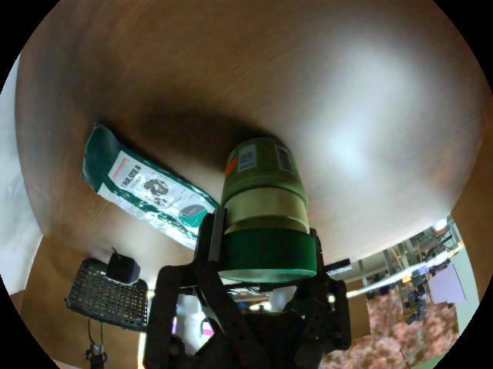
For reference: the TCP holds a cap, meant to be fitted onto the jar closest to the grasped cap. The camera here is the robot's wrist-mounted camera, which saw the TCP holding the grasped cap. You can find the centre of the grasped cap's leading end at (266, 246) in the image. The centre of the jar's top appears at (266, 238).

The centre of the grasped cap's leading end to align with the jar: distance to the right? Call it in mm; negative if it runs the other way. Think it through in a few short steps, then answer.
Leading end at (266, 246), jar at (266, 238)
Gap along the axis ≈ 4.5 mm
Pushed straight on, it lands at (265, 241)
Its miss has a component of 0.3 px to the left
Scale that way ≈ 1.42 px/mm
Offset = 0.3 / 1.42 = 0.2 mm
Answer: +0.2
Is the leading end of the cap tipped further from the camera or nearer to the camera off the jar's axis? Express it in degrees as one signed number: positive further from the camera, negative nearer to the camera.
-5
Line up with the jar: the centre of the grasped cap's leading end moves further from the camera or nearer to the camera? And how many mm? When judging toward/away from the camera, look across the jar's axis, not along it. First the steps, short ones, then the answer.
Leading end at (266, 246), jar at (266, 238)
Gap along the axis ≈ 4.5 mm
Pushed straight on, it lands at (265, 241)
Its miss has a component of 2.4 px further from the camera
Scale that way ≈ 0.59 px/mm
Offset = 2.4 / 0.59 = 4.1 mm
Answer: nearer, 4.1 mm
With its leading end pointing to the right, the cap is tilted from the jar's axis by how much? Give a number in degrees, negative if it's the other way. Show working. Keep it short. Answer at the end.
Leading end at (266, 246)
20 mm back along its center line: (265, 274)
If it were straight, that would be at (267, 273)
The difference has a component of 1.6 px to the left
At about 1.52 px/mm, that's 1.6 / 1.52 = 1.1 mm
Its back end leans asin(1.1 / 20) = 3° that way, so its leading end points to the right
Answer: +3
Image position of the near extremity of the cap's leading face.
(264, 227)
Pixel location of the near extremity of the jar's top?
(264, 214)
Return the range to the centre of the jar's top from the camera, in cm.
12.8 cm
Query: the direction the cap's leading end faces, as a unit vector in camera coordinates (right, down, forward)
[0.05, -0.79, 0.61]
